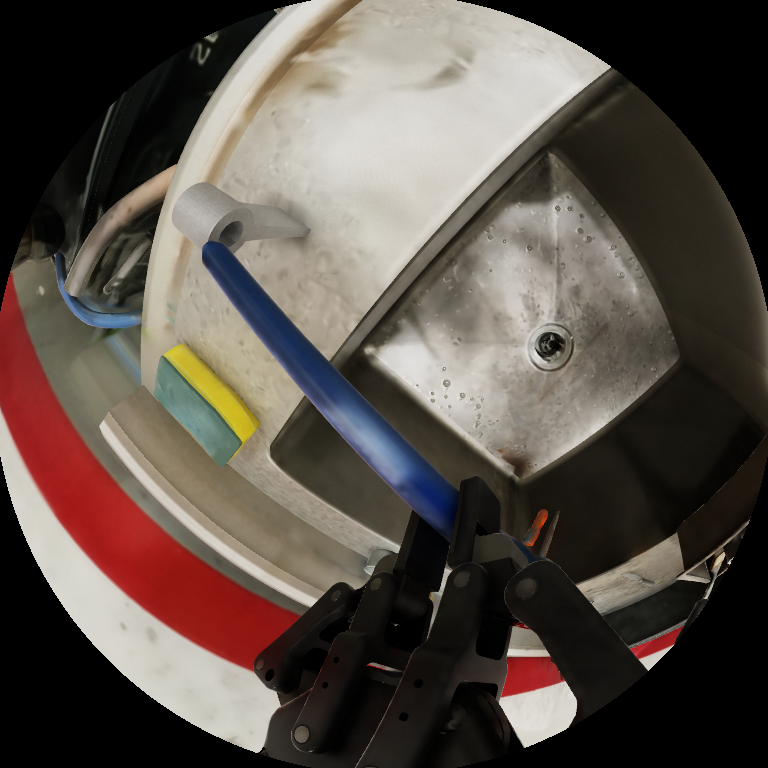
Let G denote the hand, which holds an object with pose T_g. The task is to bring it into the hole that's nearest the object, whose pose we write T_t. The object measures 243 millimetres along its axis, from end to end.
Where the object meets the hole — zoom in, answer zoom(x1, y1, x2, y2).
zoom(140, 150, 330, 340)
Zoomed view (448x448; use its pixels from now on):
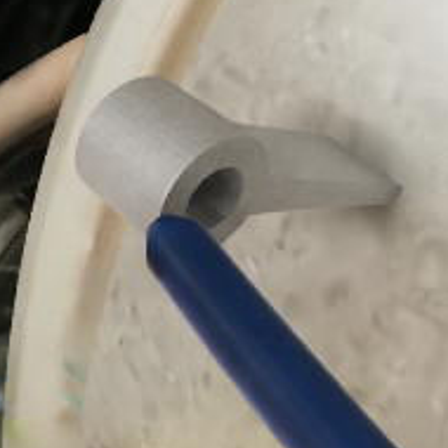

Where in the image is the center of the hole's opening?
(215, 199)

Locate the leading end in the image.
(160, 227)

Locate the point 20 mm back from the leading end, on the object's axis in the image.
(230, 315)

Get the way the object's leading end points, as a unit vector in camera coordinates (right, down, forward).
[-0.65, -0.74, -0.19]

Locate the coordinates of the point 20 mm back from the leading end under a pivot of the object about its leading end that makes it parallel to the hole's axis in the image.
(243, 296)

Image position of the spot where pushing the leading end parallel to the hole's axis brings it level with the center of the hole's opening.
(151, 220)

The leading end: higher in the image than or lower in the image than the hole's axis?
lower

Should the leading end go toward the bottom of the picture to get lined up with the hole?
no

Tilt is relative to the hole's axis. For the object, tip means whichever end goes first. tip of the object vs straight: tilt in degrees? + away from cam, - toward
-3°

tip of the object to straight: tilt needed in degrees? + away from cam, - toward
+3°

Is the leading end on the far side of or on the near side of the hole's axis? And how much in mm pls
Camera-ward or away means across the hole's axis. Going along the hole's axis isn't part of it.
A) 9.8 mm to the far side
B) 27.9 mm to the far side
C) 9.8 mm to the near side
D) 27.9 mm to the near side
C

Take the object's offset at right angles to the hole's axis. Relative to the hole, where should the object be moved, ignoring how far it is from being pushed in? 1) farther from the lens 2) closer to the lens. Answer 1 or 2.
1

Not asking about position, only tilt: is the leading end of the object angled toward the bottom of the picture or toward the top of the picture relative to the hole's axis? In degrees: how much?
9° up

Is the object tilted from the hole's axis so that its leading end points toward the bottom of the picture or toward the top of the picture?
up
